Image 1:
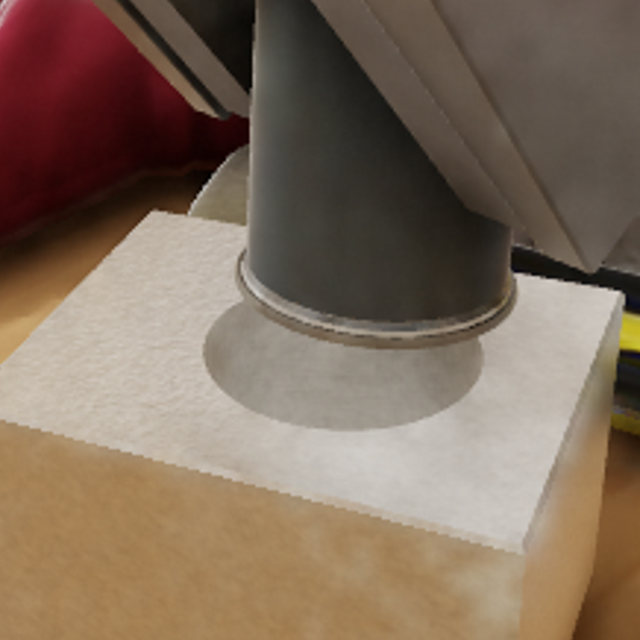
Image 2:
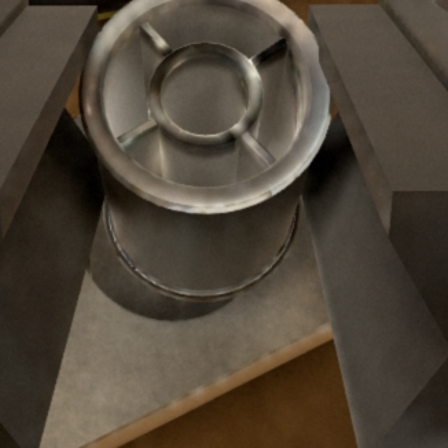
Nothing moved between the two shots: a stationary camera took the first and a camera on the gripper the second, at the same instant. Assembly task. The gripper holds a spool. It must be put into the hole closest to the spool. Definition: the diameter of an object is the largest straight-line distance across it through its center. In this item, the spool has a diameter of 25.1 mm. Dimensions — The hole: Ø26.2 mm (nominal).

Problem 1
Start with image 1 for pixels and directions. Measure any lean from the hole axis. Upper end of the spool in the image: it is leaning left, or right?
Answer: right
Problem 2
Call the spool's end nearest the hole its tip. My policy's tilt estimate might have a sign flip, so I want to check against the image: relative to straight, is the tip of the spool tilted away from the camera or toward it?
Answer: The tip is tilted toward the camera.
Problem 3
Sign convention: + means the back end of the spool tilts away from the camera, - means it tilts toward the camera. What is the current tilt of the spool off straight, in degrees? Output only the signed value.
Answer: +3
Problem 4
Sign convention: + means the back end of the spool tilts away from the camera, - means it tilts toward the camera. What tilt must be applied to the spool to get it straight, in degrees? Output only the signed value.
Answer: -3
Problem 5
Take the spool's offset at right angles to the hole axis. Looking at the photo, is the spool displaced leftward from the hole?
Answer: No
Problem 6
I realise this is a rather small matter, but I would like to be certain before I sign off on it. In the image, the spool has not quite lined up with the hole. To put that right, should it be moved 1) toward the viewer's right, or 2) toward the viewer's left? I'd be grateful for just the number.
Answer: 2
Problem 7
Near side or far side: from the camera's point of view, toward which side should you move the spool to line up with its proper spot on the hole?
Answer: Far side
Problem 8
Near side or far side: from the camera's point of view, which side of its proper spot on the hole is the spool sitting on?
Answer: Near side
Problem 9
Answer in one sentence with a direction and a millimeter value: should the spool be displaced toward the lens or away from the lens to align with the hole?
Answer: It should be displaced 2.6 mm away from the lens.
